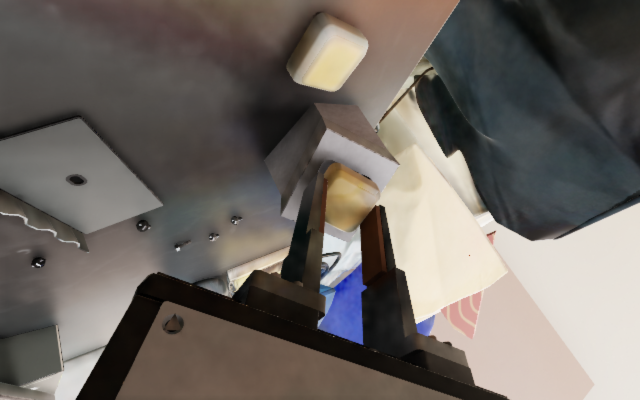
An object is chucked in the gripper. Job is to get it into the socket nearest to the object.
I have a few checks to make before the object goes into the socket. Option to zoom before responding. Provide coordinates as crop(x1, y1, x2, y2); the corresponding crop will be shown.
crop(260, 120, 420, 280)
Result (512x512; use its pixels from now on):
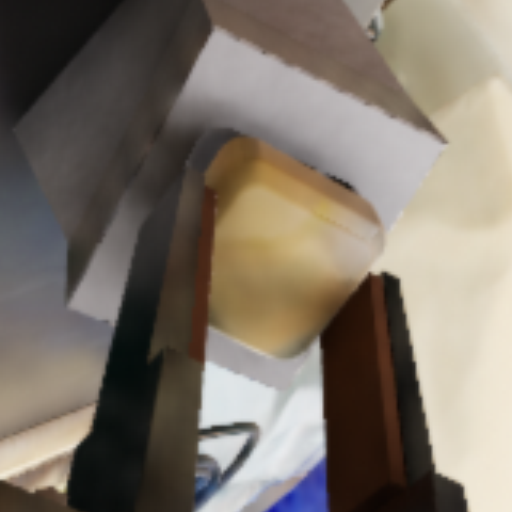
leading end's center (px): [262, 239]
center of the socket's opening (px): [247, 235]
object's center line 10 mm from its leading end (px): [268, 266]
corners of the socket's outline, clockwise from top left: [209, 117], [373, 195], [281, 340], [123, 275]
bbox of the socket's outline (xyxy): [123, 117, 373, 340]
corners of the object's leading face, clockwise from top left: [235, 124], [387, 208], [286, 340], [139, 268]
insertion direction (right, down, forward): [-0.09, -0.46, 0.89]
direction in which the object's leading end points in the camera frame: [-0.06, -0.50, 0.87]
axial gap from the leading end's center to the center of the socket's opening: 3.4 mm
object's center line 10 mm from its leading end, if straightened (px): [270, 264]
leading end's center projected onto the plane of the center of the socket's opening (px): [259, 231]
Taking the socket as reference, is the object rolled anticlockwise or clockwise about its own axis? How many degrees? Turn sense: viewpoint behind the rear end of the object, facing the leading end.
clockwise, 4 degrees
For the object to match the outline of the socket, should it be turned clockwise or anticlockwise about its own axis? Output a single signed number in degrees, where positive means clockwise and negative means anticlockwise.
-4
